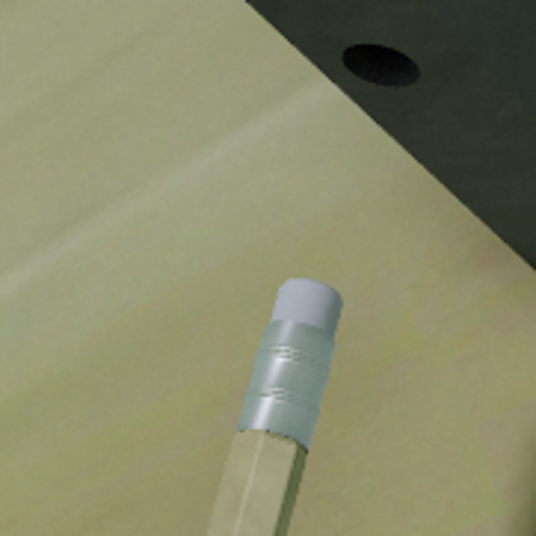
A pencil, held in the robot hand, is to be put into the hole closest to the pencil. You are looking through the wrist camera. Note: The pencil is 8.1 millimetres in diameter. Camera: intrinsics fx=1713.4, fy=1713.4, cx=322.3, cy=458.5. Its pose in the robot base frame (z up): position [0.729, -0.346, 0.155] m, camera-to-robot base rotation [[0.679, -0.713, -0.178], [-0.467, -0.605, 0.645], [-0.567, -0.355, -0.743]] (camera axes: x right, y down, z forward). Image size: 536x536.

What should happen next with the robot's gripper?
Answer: Swing the pencil's rear end 4 degrees farther from the camera, pivoting on its leading end. Shift the pencil 0.7 mm right and 5.1 mm closer to the camera. Then push it straight in.
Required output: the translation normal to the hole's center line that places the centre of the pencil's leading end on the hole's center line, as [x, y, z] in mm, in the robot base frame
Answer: [2.4, -3.0, 3.3]
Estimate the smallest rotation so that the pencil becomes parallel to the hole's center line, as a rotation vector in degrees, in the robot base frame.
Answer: [2, -2, -3]
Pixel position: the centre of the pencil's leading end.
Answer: (313, 290)
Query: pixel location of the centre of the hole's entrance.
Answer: (380, 65)
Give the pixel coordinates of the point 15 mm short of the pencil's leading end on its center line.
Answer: (278, 418)
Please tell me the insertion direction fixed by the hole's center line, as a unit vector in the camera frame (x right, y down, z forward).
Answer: [0.25, -0.93, 0.26]
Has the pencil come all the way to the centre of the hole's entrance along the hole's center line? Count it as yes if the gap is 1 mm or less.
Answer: No
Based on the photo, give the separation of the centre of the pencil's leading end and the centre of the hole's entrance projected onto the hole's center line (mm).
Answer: 25.0
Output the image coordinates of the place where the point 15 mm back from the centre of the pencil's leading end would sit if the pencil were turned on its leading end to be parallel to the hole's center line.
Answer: (277, 420)
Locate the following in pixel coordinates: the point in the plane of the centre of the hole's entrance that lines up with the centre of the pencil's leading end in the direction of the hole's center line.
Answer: (369, 85)
